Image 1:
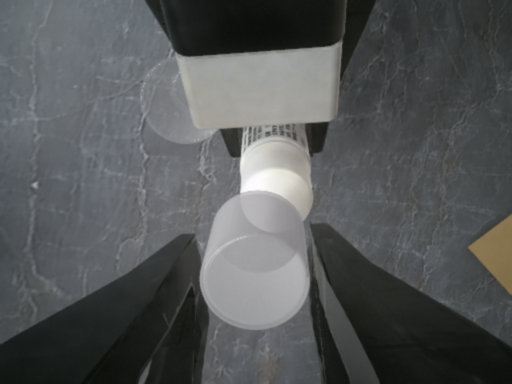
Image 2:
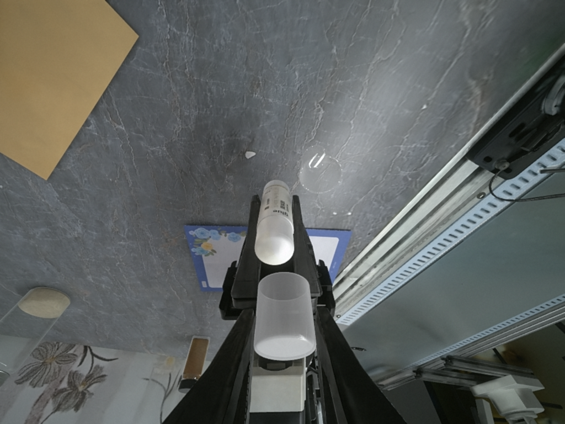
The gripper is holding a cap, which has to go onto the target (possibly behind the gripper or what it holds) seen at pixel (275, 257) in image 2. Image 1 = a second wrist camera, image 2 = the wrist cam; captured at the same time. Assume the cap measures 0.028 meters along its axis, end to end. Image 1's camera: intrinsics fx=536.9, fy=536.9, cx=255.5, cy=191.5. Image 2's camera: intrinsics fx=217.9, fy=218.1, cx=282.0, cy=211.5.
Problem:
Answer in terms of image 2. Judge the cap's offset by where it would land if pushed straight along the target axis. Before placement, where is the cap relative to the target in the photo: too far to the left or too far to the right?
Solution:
It's too far to the right.
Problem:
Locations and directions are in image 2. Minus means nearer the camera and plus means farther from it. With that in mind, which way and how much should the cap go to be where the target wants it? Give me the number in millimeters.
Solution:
+1.8 mm
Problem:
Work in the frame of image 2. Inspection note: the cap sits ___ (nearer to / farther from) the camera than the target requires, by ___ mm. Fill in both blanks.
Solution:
Nearer to, 1.8 mm
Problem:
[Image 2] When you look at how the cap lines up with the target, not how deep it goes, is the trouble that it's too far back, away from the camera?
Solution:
No
